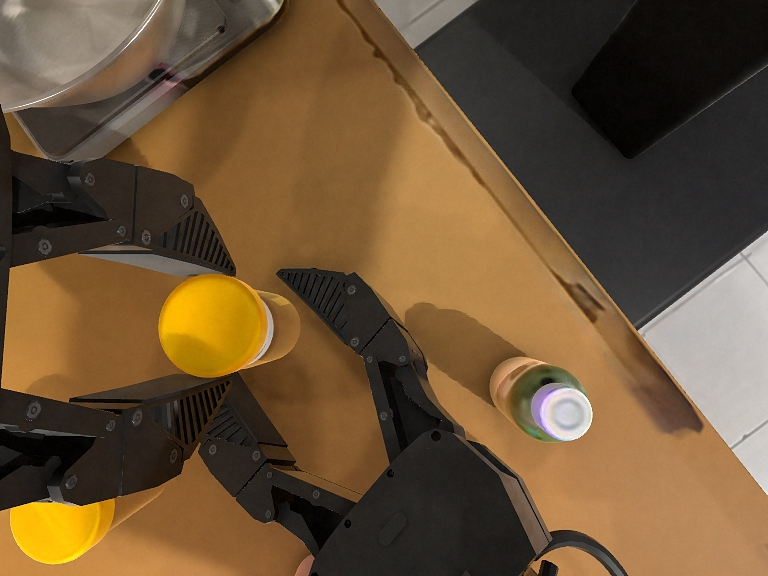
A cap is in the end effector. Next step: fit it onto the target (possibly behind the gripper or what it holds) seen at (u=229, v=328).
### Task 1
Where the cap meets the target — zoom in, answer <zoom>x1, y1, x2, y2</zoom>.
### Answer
<zoom>150, 260, 300, 410</zoom>
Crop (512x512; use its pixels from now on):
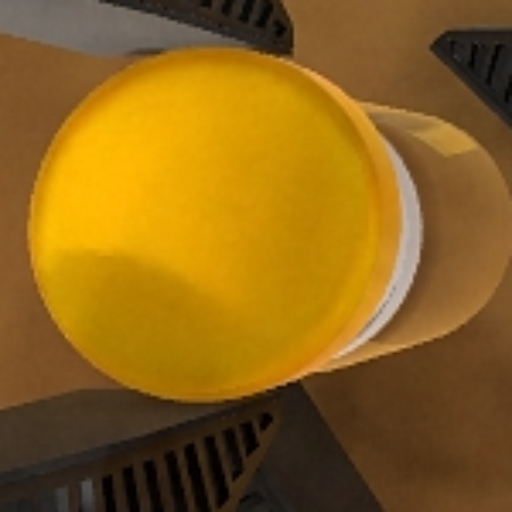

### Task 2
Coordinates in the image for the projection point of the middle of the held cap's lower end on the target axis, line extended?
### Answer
(232, 235)

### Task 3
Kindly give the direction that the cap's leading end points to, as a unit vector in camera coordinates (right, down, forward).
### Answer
[0.01, 0.09, 1.00]

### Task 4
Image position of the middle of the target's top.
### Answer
(271, 234)

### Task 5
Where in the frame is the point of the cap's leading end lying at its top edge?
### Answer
(236, 55)

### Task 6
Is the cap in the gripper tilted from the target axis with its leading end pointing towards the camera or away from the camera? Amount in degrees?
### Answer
Away, 2.1°

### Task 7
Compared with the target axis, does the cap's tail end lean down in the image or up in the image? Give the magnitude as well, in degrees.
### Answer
Up, 0.9°

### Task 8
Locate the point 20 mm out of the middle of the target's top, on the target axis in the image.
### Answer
(210, 236)

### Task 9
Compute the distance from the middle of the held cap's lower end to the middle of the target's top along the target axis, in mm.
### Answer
13.1 mm

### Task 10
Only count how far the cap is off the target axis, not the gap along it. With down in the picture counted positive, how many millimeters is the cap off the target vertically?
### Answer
-1.8 mm

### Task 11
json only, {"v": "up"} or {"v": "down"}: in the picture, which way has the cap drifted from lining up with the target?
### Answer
{"v": "up"}

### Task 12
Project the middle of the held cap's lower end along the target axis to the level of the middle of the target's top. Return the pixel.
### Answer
(274, 221)

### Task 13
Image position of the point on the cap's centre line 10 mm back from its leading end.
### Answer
(206, 222)

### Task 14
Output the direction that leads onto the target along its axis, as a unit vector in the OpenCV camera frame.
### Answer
[0.04, 0.07, 1.00]

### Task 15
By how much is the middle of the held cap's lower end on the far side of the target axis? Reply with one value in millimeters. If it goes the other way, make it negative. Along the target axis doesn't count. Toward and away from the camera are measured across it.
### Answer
-0.5

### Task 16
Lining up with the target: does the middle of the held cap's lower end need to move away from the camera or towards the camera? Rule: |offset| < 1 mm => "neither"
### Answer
neither

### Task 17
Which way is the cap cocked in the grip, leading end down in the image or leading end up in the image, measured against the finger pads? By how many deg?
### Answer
Down, 0.6°

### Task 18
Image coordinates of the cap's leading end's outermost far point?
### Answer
(68, 228)

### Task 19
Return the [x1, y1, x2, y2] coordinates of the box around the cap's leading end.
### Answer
[68, 55, 404, 393]
